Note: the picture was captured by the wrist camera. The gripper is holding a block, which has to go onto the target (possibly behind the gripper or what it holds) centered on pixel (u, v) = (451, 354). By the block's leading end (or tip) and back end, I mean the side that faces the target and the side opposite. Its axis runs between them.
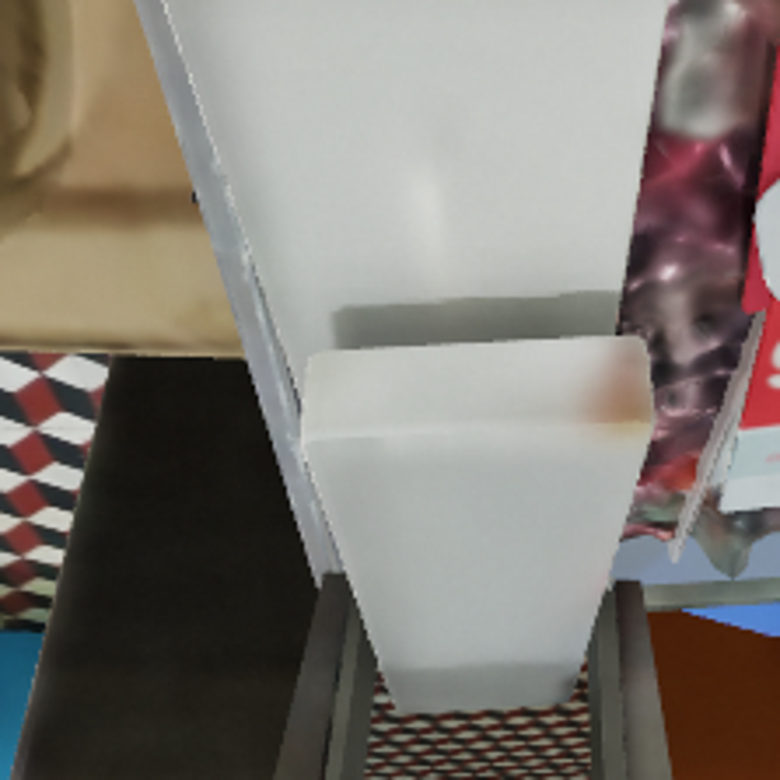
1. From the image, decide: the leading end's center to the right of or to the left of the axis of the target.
right

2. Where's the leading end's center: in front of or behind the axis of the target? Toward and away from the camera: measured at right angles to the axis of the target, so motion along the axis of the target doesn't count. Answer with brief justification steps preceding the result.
Leading end at (481, 555), target at (451, 354)
Gap along the axis ≈ 9.7 mm
Pushed straight on, it lands at (477, 505)
Its miss has a component of 149.9 px away from the viewer
Scale that way ≈ 4.98 px/mm
Offset = 149.9 / 4.98 = 30.1 mm
=> behind

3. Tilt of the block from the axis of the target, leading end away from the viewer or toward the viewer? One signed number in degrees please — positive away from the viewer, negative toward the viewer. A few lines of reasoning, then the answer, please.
If it were straight, the block would be seen about 56° from end-on
It's seen about 59° from end-on
Its back end leans 59 - 56 = 3° away from the viewer, so its leading end points toward the viewer
=> -3

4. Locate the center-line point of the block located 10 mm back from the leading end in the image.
(485, 614)

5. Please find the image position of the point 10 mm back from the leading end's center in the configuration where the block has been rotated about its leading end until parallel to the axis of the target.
(486, 612)
